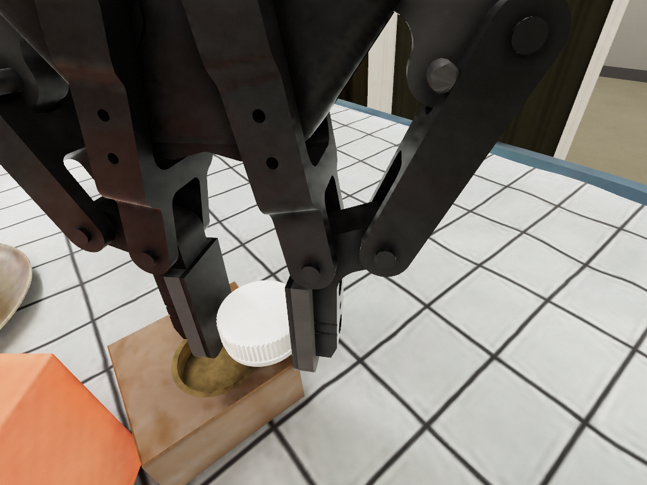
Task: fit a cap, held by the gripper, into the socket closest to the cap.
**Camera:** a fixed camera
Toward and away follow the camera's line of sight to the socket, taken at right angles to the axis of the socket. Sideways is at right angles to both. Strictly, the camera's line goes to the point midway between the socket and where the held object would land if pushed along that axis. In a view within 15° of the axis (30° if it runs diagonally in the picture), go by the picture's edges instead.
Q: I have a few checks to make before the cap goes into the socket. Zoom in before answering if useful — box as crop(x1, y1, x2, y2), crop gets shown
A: crop(90, 135, 440, 485)
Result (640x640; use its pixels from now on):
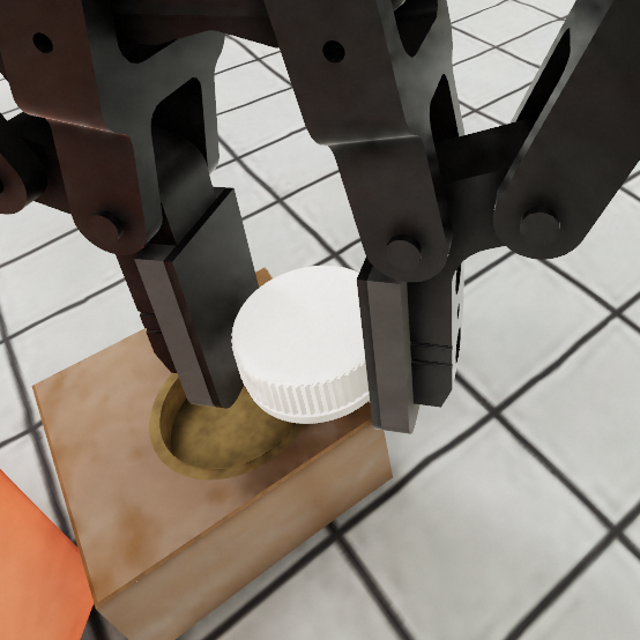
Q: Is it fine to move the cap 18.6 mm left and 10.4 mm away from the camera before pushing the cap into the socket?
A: Yes. It's already straight, so go ahead.
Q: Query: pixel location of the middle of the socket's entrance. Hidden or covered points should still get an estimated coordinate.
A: (234, 399)
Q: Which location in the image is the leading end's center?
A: (320, 358)
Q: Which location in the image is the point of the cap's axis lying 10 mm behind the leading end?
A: (312, 324)
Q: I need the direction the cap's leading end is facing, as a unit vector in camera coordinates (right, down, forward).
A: [0.05, 0.79, 0.61]
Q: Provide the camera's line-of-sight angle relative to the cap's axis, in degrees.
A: 40
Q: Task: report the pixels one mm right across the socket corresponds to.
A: 5.0
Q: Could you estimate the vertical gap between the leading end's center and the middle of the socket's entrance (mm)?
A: 14.8
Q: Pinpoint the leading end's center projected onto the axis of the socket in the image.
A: (215, 357)
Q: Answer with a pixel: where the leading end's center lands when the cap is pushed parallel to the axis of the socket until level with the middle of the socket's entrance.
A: (331, 401)
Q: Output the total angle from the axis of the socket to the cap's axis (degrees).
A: 2
